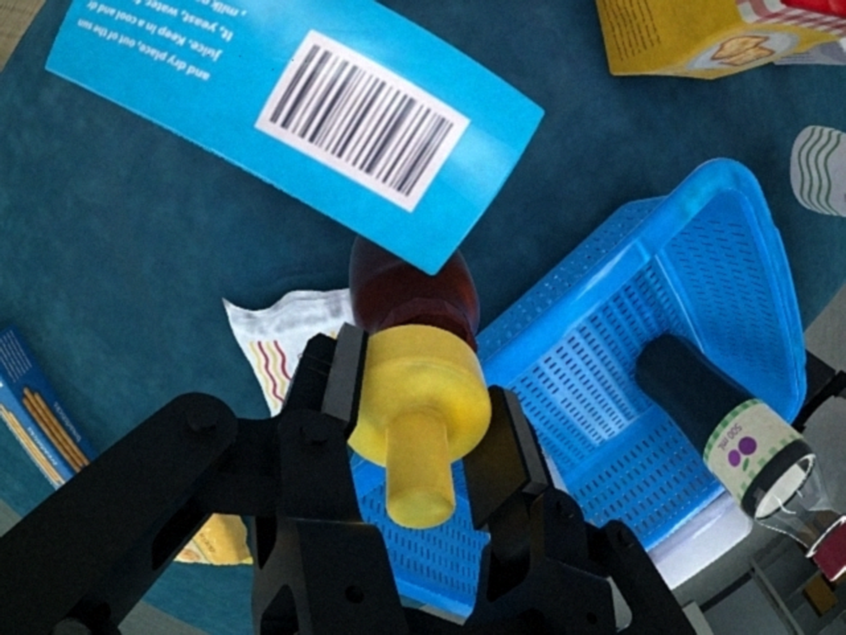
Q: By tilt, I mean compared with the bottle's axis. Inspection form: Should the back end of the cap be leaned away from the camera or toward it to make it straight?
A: The back end should be leaned 4° toward the camera.

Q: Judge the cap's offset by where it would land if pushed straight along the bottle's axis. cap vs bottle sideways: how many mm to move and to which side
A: 7 mm, right

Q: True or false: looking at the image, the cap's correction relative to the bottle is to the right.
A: True

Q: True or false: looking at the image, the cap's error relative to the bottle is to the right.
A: False

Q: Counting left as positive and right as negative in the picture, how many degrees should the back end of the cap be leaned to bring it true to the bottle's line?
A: -4°

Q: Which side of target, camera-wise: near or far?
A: Near.
